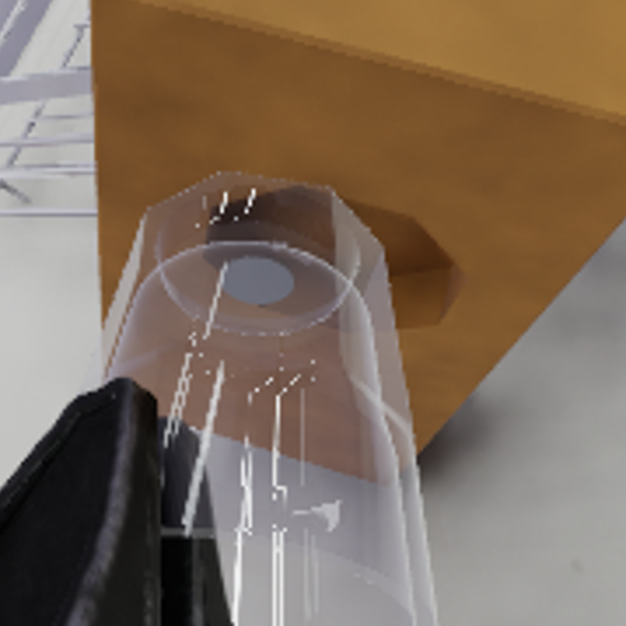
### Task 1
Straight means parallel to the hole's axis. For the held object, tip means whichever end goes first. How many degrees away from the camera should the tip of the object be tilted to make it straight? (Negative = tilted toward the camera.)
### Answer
-11°
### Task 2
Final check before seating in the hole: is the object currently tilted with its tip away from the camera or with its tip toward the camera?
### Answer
It is tilted with its tip 11° away from the camera.
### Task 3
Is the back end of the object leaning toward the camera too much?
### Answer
Yes
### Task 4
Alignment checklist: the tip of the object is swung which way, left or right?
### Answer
left
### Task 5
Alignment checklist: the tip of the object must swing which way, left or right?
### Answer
right
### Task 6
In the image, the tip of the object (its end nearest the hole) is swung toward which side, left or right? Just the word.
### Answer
left
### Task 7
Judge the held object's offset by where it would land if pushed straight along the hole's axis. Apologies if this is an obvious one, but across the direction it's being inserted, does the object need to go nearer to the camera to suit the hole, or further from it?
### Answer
further
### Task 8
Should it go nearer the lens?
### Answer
No
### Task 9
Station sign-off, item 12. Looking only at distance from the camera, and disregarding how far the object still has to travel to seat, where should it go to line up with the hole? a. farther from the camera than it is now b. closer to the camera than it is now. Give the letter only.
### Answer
a
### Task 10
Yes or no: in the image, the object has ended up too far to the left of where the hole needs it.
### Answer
Yes
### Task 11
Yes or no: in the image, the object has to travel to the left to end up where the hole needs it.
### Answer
No
